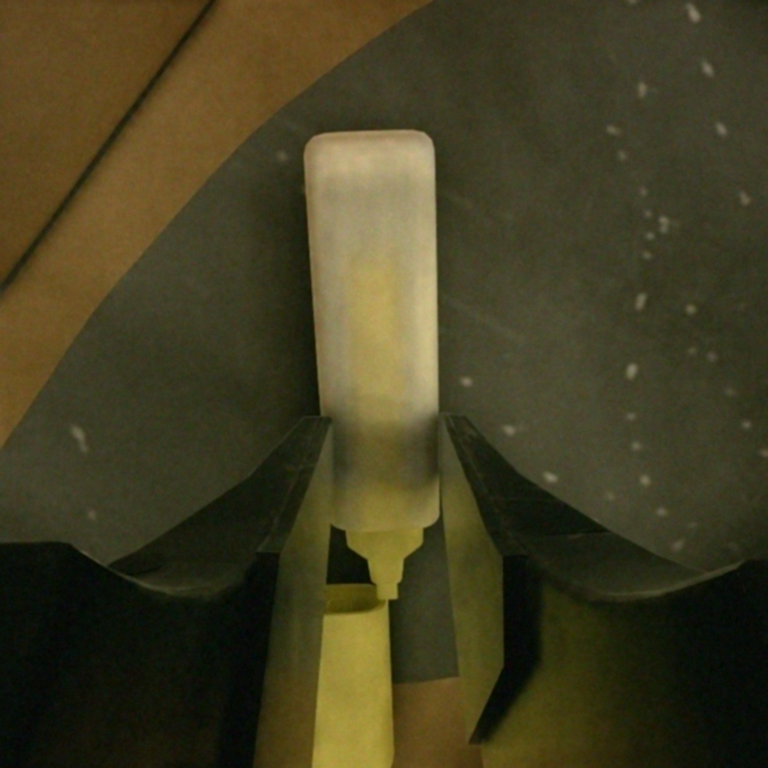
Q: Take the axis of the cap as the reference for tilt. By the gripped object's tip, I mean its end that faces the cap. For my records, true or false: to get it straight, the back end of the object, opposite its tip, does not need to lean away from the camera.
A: False
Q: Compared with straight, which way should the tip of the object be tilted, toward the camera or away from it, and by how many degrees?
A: Toward the camera, 13°
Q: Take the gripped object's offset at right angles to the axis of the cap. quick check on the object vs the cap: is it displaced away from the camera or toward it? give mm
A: toward the camera, 3.7 mm
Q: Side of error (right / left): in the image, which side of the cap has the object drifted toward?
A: Right
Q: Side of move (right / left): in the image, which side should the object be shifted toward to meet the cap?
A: Left
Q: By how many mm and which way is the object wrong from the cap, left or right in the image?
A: 11.7 mm right
